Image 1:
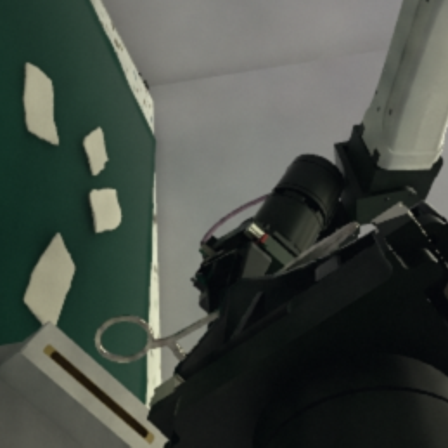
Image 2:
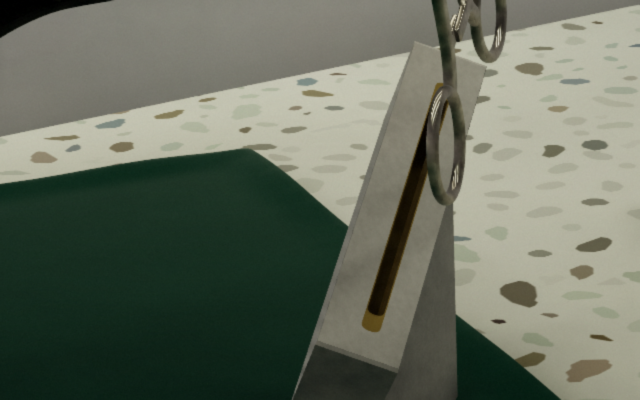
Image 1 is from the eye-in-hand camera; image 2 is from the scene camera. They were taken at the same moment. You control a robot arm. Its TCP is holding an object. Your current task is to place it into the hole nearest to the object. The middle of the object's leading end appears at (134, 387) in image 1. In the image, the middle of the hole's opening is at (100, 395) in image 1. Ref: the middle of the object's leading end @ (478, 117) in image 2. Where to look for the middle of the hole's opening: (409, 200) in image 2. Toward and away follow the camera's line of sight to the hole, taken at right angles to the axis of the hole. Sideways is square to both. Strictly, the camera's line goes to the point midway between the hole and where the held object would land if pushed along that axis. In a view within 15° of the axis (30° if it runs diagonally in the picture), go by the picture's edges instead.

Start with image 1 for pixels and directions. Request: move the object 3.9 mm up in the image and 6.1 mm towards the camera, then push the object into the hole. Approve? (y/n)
No. That move goes the wrong way. Swing the object's rear end 9 degrees down in the image and 26 degrees towards the camera, pivoting on its leading end. Move the object 3.9 mm up in the image and 6.1 mm away from the camera. Then guide it straight in.
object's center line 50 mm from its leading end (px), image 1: (211, 330)
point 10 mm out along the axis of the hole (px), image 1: (109, 391)
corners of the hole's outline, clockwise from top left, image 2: (433, 94), (448, 99), (382, 317), (366, 311)
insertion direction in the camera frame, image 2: [-0.19, 0.53, 0.83]
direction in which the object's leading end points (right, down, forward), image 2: [0.23, 0.69, 0.69]
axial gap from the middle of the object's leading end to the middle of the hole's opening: 43.6 mm
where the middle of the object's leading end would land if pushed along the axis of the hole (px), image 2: (434, 209)
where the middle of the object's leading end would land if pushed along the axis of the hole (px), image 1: (93, 407)
